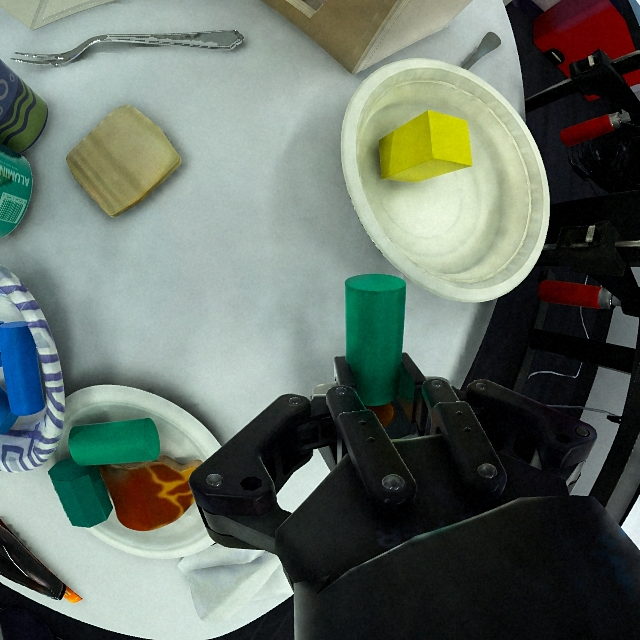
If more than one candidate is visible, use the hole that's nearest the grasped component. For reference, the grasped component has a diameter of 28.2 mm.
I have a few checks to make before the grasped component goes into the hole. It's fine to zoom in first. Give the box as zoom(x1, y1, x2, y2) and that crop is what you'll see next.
zoom(310, 250, 520, 460)
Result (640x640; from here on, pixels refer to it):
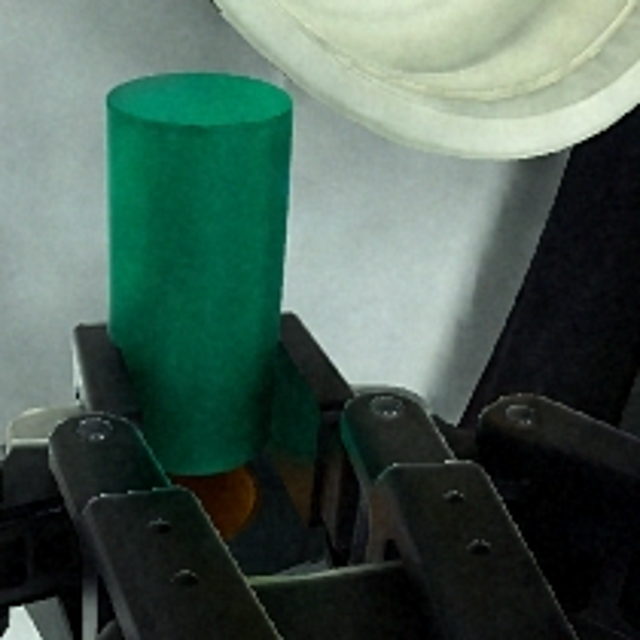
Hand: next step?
Move the grasped component 0.0028 m to the left and 0.0082 m toward the viewer. Then guide it straight in.
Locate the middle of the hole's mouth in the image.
(170,490)
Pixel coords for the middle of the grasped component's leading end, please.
(189,427)
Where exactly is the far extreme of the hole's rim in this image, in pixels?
(173,440)
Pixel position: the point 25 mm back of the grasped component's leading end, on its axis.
(194,301)
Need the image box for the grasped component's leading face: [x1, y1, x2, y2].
[109, 384, 270, 476]
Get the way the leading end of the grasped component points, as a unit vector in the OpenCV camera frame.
[0.04, 0.92, 0.39]
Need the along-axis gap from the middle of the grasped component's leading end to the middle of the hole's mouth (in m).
0.0077
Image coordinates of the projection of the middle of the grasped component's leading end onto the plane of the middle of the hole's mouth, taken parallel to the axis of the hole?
(187,462)
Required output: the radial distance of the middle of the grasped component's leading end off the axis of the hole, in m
0.0086
